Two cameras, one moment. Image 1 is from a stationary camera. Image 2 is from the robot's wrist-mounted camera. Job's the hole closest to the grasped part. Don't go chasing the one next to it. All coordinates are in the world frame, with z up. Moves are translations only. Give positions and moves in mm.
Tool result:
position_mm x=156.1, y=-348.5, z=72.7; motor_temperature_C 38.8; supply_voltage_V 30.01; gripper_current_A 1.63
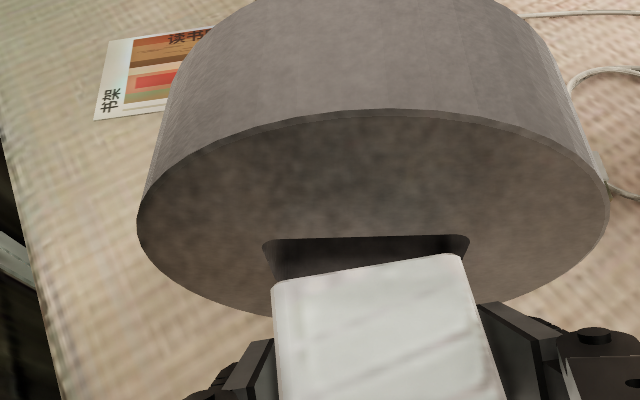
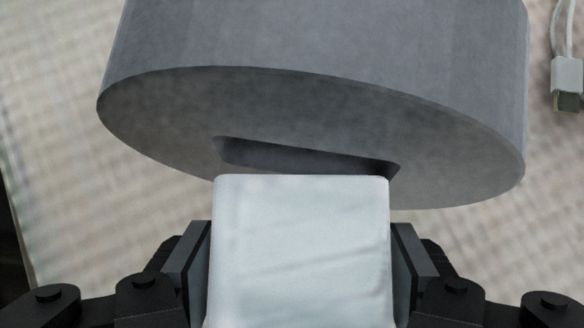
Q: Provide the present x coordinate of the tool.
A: 156.1 mm
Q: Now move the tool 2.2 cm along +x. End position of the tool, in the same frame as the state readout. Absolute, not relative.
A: x=178.1, y=-348.5, z=72.7
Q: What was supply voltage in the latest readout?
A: 30.01 V
